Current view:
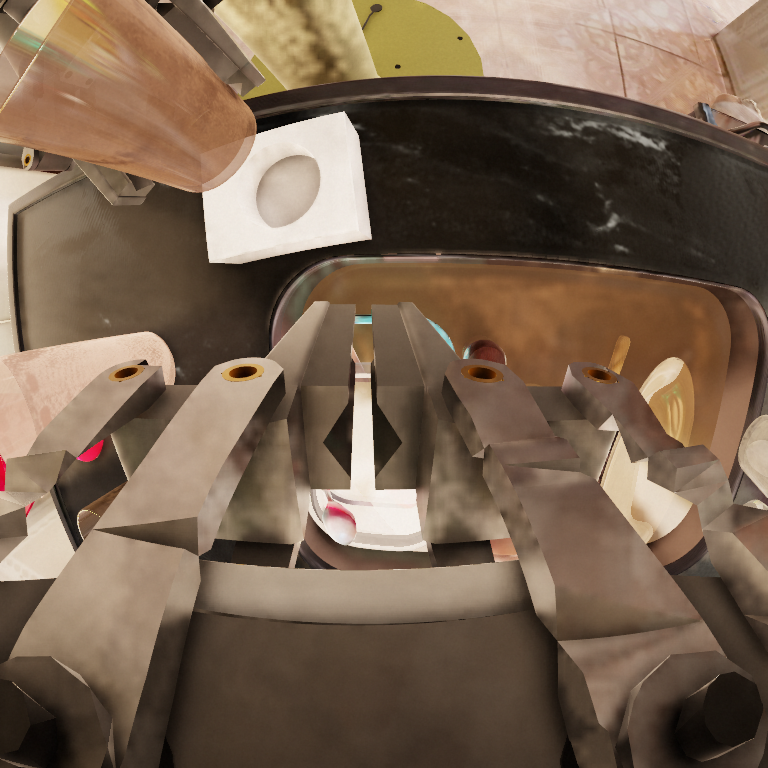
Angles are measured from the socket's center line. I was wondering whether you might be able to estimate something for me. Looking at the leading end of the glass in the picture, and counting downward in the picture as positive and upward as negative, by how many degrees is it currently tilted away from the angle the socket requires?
+8°

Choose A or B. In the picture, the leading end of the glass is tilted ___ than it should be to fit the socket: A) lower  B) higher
A

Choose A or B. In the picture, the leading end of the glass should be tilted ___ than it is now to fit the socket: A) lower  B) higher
B

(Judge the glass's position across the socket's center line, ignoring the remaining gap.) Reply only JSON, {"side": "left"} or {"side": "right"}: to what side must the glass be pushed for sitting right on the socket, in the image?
{"side": "right"}

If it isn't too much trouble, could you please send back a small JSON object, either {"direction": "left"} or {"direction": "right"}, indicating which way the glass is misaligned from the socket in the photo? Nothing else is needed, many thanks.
{"direction": "left"}

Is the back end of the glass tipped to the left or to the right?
left

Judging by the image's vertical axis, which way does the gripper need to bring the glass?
Down

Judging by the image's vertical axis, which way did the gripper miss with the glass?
Up
